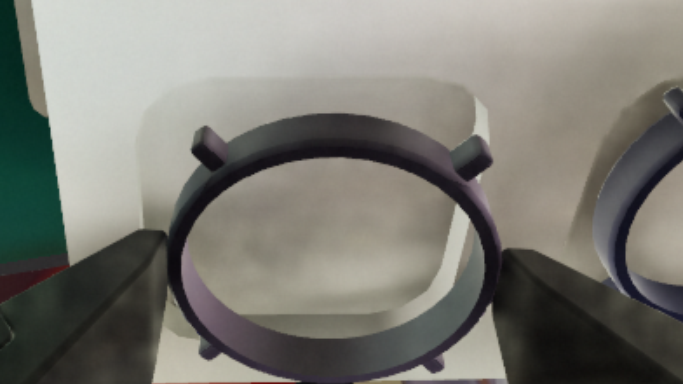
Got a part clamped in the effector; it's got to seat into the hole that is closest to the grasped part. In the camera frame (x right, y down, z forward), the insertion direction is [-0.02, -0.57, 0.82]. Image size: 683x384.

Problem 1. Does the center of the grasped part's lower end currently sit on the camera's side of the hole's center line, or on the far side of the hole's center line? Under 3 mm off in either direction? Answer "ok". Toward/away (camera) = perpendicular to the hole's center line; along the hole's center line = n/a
ok
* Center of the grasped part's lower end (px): (327, 242)
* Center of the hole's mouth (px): (305, 223)
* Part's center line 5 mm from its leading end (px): (328, 266)
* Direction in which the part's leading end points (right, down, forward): [0.08, -0.58, 0.81]
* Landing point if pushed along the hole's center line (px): (322, 219)
